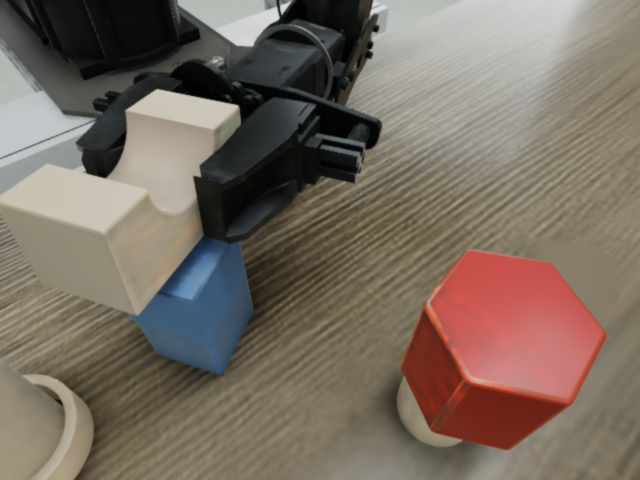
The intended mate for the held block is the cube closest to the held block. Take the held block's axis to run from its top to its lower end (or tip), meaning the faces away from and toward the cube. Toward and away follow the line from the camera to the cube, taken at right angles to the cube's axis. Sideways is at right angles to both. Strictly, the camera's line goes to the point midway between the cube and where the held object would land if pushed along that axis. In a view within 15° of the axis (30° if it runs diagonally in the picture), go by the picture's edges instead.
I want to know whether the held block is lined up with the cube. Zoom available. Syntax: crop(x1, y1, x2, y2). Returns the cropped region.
crop(10, 110, 290, 390)
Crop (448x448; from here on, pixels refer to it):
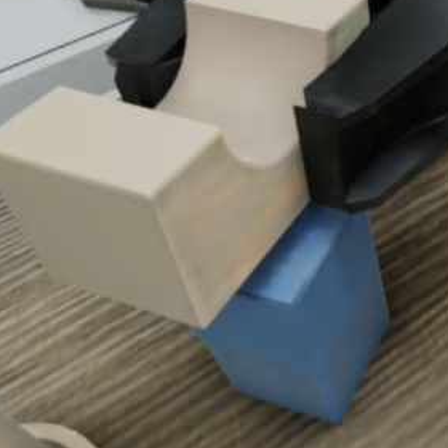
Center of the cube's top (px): (261, 225)
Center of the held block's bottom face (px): (236, 188)
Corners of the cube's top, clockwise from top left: (233, 152), (366, 188), (294, 312), (146, 267)
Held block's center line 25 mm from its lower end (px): (204, 74)
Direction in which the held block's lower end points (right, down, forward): [-0.04, 0.73, 0.68]
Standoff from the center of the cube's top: 0.59 cm
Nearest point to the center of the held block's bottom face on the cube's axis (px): (253, 206)
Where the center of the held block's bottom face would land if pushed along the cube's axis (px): (245, 208)
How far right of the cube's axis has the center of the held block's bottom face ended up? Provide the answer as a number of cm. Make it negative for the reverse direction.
-0.15
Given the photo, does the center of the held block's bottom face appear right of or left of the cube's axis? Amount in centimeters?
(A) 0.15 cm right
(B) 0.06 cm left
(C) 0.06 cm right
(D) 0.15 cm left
D
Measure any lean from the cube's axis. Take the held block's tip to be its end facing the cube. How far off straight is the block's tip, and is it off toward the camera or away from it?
7°, toward the camera
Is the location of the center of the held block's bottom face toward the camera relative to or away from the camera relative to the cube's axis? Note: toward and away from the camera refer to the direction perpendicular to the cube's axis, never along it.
Away
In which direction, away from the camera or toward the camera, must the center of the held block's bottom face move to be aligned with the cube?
Toward
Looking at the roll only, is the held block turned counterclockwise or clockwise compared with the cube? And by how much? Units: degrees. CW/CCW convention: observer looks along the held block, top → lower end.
Clockwise, 1 deg
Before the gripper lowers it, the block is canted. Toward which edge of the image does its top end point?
Right
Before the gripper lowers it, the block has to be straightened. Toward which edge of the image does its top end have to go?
Left
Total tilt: 9 deg
